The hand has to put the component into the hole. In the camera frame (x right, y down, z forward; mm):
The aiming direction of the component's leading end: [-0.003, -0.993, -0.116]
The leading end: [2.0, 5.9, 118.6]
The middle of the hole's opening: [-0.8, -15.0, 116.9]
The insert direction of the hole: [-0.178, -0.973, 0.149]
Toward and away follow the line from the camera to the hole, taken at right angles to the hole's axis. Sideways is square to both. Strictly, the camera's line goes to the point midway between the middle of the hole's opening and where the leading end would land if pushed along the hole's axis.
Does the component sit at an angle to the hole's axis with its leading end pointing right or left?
right
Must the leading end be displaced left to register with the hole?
no
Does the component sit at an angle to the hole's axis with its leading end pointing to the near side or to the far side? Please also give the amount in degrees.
near side, 15°
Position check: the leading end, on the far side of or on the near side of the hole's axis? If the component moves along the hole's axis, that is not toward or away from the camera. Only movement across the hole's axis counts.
far side
